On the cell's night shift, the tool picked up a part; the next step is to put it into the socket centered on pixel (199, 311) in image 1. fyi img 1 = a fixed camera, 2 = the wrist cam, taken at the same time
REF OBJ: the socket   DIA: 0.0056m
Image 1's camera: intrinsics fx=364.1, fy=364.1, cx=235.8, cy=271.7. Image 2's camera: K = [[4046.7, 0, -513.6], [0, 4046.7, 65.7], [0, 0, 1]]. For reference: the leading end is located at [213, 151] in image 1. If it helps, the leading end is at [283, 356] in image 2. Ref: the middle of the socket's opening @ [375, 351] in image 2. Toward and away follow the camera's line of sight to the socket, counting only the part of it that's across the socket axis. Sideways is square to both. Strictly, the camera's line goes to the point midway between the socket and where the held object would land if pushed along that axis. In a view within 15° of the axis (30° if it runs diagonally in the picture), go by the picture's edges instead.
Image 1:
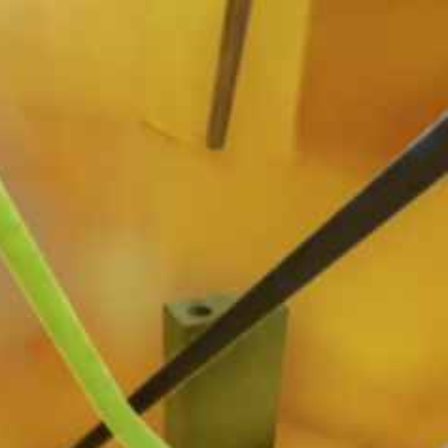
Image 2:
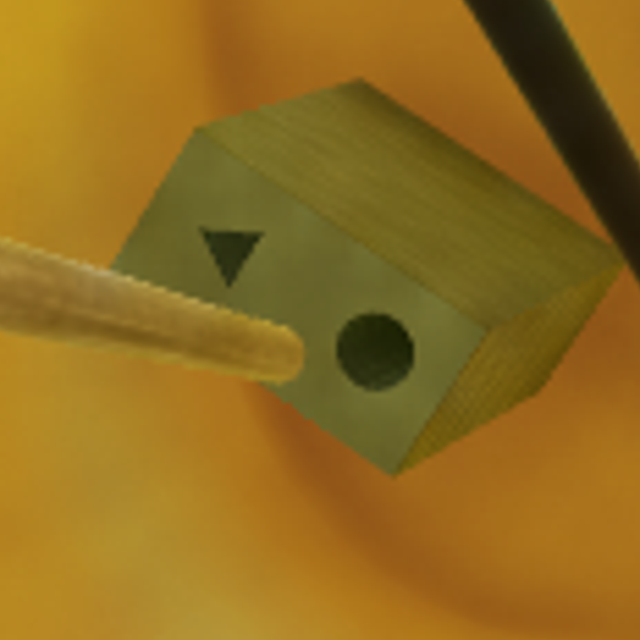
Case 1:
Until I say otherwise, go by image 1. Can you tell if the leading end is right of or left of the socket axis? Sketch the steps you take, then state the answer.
Leading end at [213, 151], socket at [199, 311]
Gap along the axis ≈ 32.8 mm
Pushed straight in, it lands at [207, 323]
Its miss has a component of 8.5 px right
Scale that way ≈ 4.82 px/mm
Offset = 8.5 / 4.82 = 1.8 mm
Final answer: Right

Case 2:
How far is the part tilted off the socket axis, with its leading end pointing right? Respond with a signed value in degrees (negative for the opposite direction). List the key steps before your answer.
Leading end at [213, 151]
10 mm back along its center line: [224, 88]
If it were straight, that would be at [215, 87]
The difference has a component of 8.6 px right
At about 6.14 px/mm, that's 8.6 / 6.14 = 1.4 mm
Its rear end leans asin(1.4 / 10) = 8° that way, so its leading end points left
Final answer: -8

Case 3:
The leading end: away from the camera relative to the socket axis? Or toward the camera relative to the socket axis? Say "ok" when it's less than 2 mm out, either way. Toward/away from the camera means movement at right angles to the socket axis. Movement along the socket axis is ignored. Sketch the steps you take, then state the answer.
Image 1: leading end at [213, 151], socket at [199, 311]
Image 2: leading end at [283, 356], socket at [375, 351]
Let g be the gap along the axis, d the offset away from image 1's camera, and s the offset to the right in image 1
s ≈ 1.8 mm
In image 1 it looks 27.6 mm out along the axis: 0.92 g + 0.4 d = 27.6
In image 2 it looks 5.2 mm out along the axis: 0.33 g + 0.94 d + 0.08 s = 5.2
Solving: g = 32.6 mm, d = -6.1 mm
Final answer: Toward

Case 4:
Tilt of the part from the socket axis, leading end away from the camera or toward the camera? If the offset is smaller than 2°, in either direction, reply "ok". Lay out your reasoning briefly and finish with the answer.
If it were straight, the part would be seen about 91° from end-on
It's seen about 81° from end-on
Its rear end leans 91 - 81 = 10° toward the camera, so its leading end points away from the camera
Final answer: Away
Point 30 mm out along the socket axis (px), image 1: [203, 166]
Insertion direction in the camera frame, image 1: [-0.05, 0.95, 0.30]
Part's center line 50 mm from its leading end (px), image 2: [45, 296]
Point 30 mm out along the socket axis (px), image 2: [235, 420]
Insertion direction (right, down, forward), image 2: [0.49, -0.09, 0.87]
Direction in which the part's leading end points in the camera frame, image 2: [0.42, 0.13, 0.90]
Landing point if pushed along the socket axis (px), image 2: [432, 286]

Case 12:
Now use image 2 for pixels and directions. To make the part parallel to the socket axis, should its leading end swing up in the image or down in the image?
Up

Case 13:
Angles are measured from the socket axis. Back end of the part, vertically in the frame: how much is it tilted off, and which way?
9°, up

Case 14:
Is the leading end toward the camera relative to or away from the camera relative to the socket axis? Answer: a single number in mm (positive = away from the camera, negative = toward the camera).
-5.9
